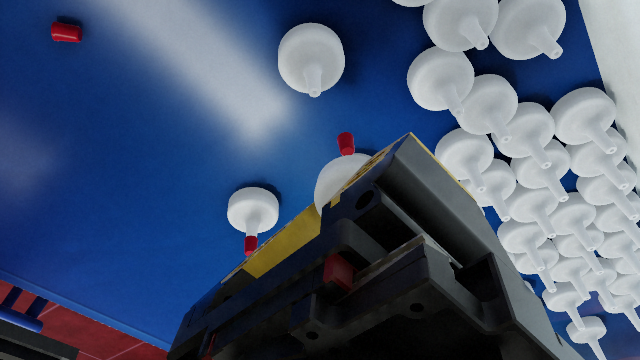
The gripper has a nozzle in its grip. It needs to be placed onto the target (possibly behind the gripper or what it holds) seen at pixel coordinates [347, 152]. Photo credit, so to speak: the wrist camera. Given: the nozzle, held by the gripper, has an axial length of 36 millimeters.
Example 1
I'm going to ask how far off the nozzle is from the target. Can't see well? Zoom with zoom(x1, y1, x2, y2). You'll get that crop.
zoom(290, 130, 420, 260)
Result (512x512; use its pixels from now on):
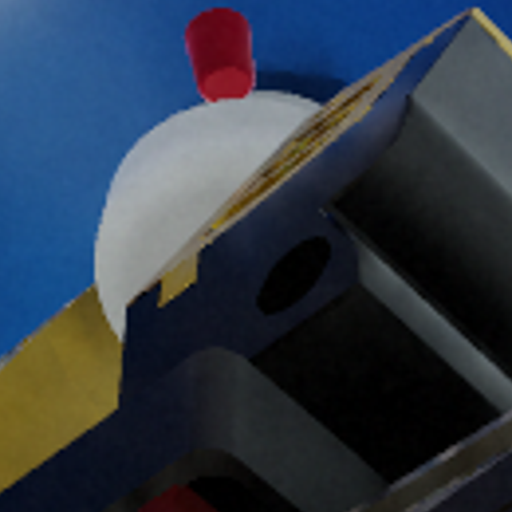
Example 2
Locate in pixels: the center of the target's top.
(227, 86)
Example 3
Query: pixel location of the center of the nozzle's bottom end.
(253, 227)
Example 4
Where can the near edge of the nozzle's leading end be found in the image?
(235, 97)
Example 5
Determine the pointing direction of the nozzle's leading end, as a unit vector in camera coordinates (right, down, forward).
[0.14, -0.53, 0.84]
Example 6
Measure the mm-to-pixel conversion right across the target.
8.3
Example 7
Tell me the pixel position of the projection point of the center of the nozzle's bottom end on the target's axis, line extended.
(254, 239)
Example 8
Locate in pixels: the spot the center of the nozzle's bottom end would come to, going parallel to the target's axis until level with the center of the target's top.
(225, 74)
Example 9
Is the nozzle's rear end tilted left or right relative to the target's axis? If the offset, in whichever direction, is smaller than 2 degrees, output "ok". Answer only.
left
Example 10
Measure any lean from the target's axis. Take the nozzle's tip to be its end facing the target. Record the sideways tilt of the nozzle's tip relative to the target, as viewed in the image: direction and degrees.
Right, 10°
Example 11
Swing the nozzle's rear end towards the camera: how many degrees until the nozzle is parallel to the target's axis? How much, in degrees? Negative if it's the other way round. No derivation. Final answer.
-12
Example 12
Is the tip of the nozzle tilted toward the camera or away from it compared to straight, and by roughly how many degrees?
Away from the camera, 12°
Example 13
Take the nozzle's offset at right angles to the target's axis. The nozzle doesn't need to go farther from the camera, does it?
Yes, it does.
